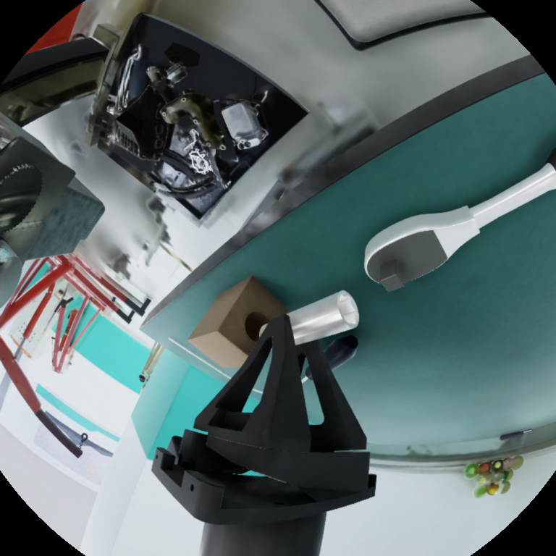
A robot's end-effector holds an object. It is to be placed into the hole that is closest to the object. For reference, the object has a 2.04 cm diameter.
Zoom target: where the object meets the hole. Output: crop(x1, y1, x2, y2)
crop(220, 270, 360, 410)
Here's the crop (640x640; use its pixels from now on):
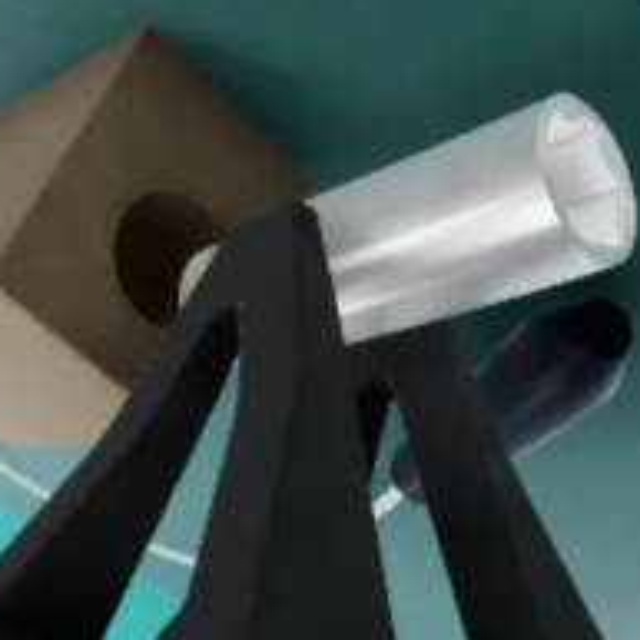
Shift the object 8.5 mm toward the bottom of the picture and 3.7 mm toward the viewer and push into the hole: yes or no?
No. That move goes the wrong way. Tilt the object's rear end 3° toward the bottom of the picture and 2° toward the viewer, pivoting on its leading end. Move the object 8.5 mm toward the top of the picture and 3.7 mm toward the viewer. Then push it straight in.
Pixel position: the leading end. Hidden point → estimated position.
(223, 306)
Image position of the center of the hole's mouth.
(174, 260)
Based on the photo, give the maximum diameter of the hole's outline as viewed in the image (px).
143
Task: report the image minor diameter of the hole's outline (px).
113
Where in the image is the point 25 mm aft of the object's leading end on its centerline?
(342, 267)
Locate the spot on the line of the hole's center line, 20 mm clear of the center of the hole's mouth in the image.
(260, 235)
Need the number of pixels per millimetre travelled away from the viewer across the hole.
5.2
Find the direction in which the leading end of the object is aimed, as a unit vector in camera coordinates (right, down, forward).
[-0.66, 0.38, 0.64]
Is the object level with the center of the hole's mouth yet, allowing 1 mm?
no
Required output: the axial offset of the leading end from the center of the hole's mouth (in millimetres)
4.1
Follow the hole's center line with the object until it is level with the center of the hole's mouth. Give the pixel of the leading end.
(206, 310)
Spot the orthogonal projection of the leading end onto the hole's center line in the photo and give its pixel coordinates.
(190, 255)
